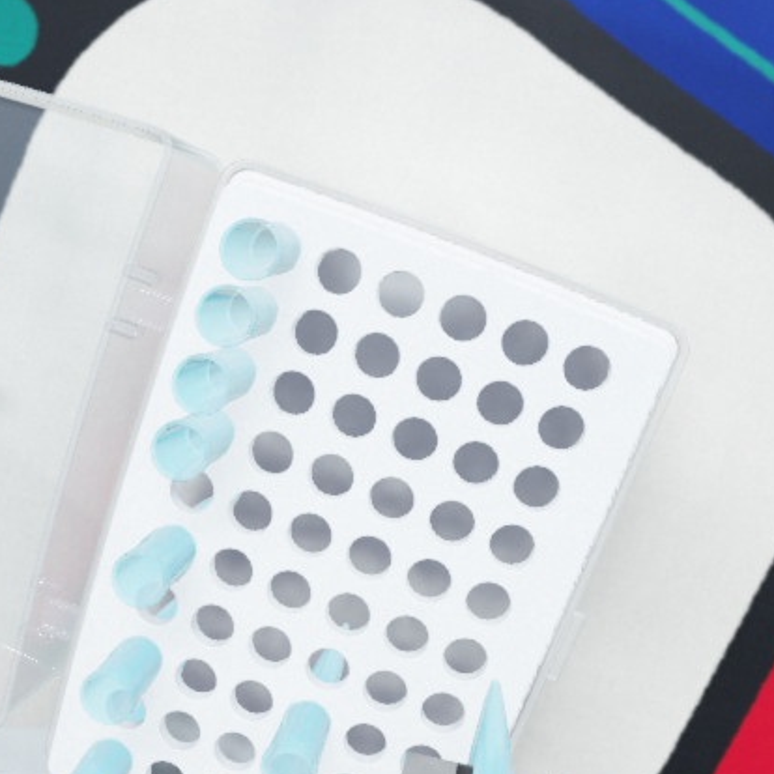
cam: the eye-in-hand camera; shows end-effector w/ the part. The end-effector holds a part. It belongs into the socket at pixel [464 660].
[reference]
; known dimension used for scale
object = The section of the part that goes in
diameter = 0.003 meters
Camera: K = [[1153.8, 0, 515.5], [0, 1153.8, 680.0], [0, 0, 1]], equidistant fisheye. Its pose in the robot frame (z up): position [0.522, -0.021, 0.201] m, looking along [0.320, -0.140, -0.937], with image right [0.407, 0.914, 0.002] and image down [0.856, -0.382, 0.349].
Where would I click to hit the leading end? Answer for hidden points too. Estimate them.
(495, 683)
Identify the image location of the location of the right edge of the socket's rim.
(487, 661)
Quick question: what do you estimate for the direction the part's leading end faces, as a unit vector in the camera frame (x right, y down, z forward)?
[0.01, -0.35, 0.94]
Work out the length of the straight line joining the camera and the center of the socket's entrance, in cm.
19.5 cm
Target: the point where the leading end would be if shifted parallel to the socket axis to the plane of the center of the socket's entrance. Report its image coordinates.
(496, 650)
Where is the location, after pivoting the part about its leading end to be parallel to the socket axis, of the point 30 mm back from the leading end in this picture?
(492, 764)
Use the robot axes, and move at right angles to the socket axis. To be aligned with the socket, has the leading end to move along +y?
no
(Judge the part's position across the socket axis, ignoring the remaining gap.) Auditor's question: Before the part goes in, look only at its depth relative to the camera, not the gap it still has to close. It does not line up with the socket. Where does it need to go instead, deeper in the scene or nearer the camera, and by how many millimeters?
Deeper in the scene, 2.2 mm
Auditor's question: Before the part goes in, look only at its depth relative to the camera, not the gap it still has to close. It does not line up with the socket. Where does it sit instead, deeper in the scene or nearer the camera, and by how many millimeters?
Nearer the camera, 2.2 mm
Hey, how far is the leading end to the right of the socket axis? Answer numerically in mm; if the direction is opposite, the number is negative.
+5.2
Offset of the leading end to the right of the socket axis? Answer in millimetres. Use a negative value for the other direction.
+5.2
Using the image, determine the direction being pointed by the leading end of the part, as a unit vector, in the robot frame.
[0.01, 0.01, -1.00]
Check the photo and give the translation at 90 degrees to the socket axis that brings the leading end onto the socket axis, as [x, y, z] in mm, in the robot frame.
[-0.6, -5.6, 0.0]
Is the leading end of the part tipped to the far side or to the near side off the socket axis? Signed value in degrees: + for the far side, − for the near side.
+0.1
